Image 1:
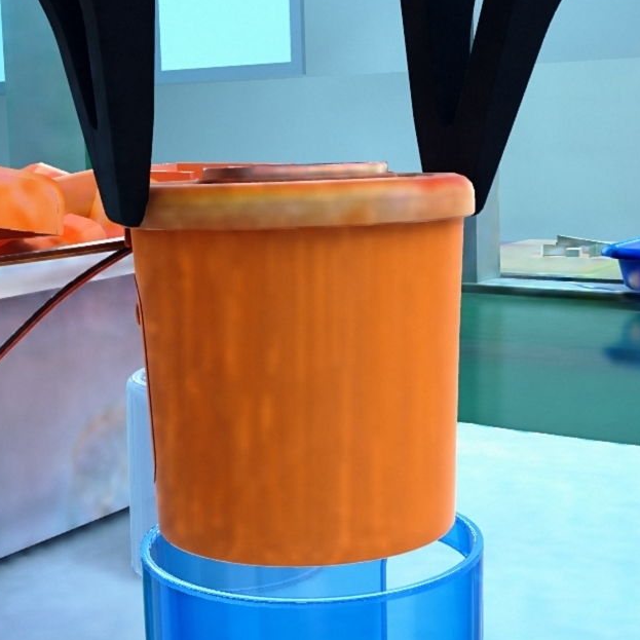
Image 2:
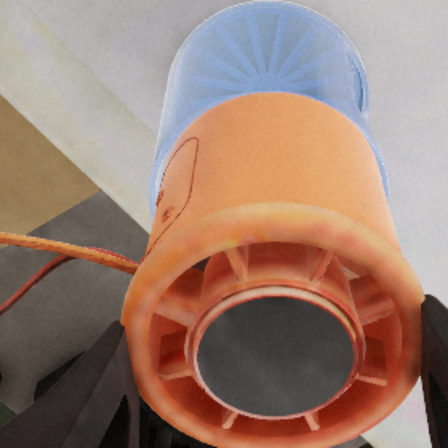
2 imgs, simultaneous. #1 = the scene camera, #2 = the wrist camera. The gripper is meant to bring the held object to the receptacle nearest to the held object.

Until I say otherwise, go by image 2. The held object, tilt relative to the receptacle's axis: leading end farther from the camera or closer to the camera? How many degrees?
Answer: 1 deg farther

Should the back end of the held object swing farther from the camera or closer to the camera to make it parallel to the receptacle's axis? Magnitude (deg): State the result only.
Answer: 1 deg farther

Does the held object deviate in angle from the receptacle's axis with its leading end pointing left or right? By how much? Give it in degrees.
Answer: 0 deg

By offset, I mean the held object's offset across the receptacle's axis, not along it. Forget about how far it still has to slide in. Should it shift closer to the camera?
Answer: No

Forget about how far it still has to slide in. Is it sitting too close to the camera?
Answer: Yes

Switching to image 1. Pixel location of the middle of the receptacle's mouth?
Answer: x=311, y=537

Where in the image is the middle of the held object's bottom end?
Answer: x=306, y=520

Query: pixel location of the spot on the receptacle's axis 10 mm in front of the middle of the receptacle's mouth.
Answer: x=309, y=478

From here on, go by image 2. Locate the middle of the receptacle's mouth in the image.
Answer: x=268, y=200

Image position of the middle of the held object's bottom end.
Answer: x=271, y=188

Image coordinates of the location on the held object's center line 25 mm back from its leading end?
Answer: x=272, y=251

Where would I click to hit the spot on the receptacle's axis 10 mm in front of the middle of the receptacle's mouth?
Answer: x=269, y=224

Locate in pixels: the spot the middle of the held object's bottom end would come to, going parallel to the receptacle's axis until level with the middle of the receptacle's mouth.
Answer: x=271, y=184

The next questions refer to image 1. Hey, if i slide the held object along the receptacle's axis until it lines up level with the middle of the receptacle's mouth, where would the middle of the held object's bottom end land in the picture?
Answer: x=306, y=529
